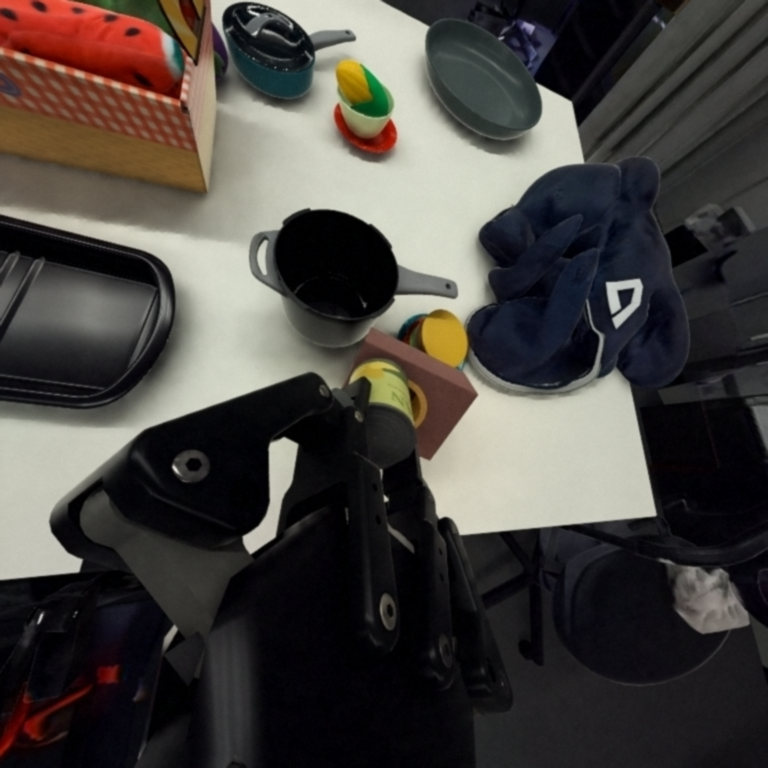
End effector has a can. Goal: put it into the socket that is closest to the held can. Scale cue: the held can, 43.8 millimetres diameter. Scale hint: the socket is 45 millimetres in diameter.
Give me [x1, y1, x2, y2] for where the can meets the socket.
[290, 300, 450, 460]
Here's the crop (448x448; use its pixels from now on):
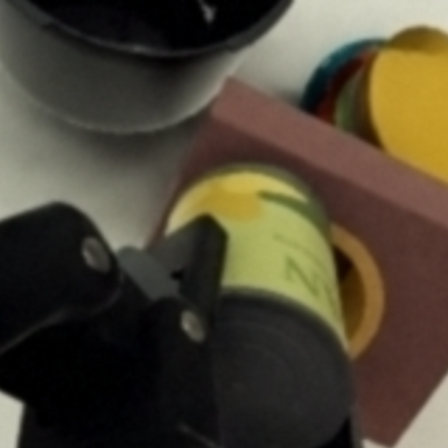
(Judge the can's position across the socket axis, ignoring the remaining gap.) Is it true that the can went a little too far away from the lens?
No
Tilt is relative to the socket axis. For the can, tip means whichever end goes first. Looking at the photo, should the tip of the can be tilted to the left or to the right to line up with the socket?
To the right.
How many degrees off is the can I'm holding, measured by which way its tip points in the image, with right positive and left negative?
-2°
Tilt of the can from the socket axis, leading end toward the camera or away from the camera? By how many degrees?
3° toward
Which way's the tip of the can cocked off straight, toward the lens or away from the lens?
Toward
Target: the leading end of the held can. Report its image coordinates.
(248, 239)
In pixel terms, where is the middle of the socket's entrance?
(286, 301)
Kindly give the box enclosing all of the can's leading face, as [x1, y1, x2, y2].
[166, 162, 330, 308]
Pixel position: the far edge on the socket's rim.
(279, 367)
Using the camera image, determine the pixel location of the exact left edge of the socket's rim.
(207, 294)
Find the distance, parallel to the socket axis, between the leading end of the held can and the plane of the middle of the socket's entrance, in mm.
4.9 mm
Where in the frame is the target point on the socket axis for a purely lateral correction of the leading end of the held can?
(286, 310)
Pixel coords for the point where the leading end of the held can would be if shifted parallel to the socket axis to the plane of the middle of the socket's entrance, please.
(249, 231)
